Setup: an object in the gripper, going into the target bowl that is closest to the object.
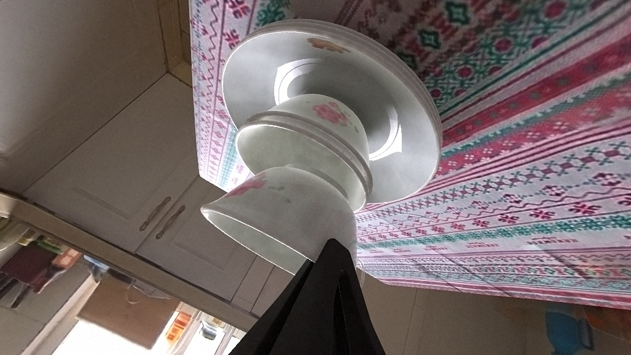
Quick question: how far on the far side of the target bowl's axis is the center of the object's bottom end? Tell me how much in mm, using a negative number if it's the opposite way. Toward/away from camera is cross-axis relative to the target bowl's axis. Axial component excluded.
-5.3
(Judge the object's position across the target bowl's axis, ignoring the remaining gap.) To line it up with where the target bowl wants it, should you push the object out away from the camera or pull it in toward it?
Push out
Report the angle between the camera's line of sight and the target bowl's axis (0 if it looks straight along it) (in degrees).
64°
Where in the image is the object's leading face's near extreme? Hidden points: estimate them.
(323, 172)
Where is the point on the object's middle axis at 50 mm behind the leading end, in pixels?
(279, 250)
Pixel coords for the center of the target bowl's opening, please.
(298, 177)
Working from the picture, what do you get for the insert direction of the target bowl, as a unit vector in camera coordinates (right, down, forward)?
[0.40, -0.79, 0.47]
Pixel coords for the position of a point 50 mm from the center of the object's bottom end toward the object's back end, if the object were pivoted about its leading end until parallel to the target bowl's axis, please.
(282, 251)
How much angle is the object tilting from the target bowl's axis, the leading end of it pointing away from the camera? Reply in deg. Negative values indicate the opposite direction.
-2
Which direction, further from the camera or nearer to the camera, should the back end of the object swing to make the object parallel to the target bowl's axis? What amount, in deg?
nearer, 2°
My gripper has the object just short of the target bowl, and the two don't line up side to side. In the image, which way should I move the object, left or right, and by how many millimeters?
Left, 14.5 mm
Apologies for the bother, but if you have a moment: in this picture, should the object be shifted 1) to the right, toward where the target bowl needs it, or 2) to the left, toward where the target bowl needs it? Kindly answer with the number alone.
2
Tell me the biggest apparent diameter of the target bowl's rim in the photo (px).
138 px
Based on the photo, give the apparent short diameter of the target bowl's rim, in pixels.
63 px
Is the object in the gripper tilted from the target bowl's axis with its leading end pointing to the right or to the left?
right
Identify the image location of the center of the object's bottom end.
(314, 187)
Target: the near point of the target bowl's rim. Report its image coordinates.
(313, 140)
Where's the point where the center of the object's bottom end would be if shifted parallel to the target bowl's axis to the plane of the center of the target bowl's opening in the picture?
(316, 183)
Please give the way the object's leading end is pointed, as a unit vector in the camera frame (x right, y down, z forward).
[0.44, -0.78, 0.45]
